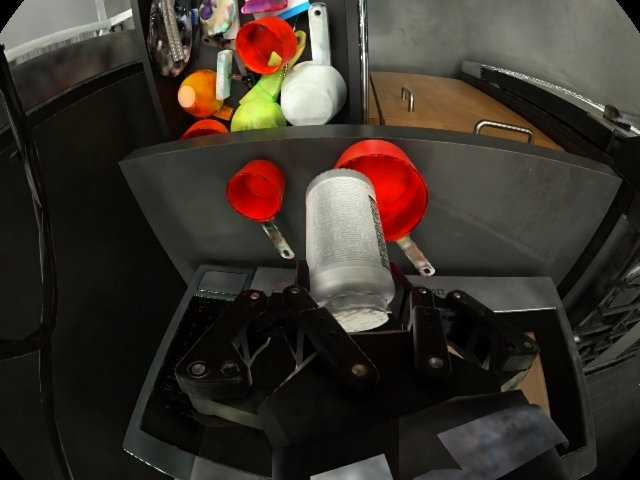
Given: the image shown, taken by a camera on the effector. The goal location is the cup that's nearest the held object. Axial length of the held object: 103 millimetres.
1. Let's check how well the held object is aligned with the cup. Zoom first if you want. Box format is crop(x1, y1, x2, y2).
crop(210, 50, 550, 390)
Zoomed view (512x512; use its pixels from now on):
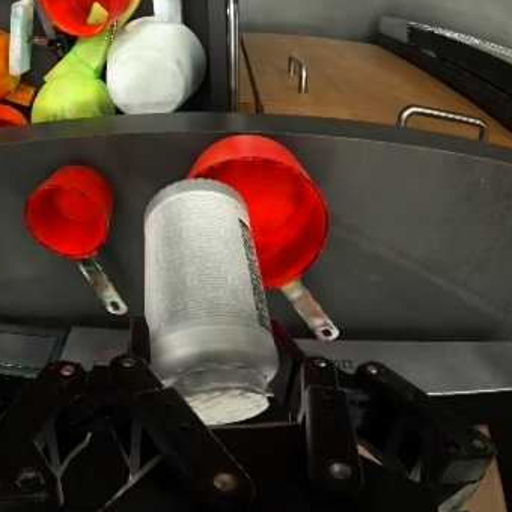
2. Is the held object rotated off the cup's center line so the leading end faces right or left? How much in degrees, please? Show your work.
Leading end at (195, 214)
50 mm back along its center line: (204, 294)
If it were straight, that would be at (187, 280)
The difference has a component of 16.5 px right
At about 2.33 px/mm, that's 16.5 / 2.33 = 7.1 mm
Its back end leans asin(7.1 / 50) = 8° that way, so its leading end points left
=> left, 8 degrees
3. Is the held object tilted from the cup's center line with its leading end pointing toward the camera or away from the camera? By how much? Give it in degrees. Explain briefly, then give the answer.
Leading end at (195, 214)
50 mm back along its center line: (204, 294)
If it were straight, that would be at (187, 280)
The difference has a component of 15.3 px away from the camera
At about 1.68 px/mm, that's 15.3 / 1.68 = 9.1 mm
Its back end leans asin(9.1 / 50) = 10° that way, so its leading end points toward the camera
=> toward, 10 degrees
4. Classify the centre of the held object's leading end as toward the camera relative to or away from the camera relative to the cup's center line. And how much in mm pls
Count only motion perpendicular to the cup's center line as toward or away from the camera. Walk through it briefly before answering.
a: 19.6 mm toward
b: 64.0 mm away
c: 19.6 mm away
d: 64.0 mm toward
Leading end at (195, 214), cup at (249, 232)
Gap along the axis ≈ 13.4 mm
Pushed straight in, it lands at (197, 201)
Its miss has a component of 29.2 px toward the camera
Scale that way ≈ 1.49 px/mm
Offset = 29.2 / 1.49 = 19.6 mm
=> a
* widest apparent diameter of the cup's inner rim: 153 px
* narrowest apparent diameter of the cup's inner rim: 127 px
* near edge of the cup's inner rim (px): (254, 160)
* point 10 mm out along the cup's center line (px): (250, 242)
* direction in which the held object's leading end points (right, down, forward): [-0.03, -0.81, 0.59]
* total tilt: 13 degrees
